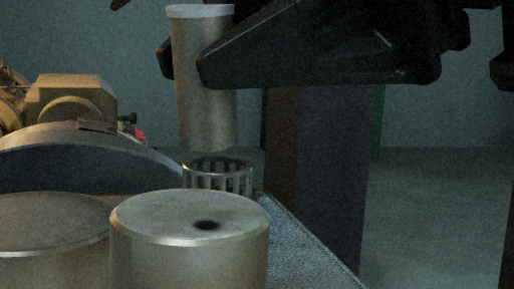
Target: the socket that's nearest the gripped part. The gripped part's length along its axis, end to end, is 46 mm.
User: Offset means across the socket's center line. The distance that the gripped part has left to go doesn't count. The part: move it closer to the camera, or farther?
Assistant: Farther

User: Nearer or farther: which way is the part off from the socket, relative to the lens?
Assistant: Nearer

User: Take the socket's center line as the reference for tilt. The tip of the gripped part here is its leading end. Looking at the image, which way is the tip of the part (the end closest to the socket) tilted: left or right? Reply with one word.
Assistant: right

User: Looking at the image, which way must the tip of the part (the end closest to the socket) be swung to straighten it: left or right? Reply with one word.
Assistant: left

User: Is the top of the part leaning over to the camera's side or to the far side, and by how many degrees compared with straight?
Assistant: To the camera's side, 4.8 degrees.

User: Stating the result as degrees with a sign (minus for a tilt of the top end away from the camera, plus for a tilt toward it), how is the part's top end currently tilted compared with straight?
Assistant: +4.8°

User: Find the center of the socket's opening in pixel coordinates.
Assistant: [217, 164]

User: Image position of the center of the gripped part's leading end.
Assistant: [209, 144]

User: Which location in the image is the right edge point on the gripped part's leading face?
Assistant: [238, 142]

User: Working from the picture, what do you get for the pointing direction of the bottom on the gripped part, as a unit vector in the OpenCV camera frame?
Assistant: [0.04, 0.95, 0.30]

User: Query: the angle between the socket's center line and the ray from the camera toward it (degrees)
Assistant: 75.4

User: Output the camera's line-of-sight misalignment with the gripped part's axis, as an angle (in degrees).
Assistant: 72.7

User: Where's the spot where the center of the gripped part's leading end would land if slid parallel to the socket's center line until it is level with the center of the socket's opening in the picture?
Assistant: [208, 168]
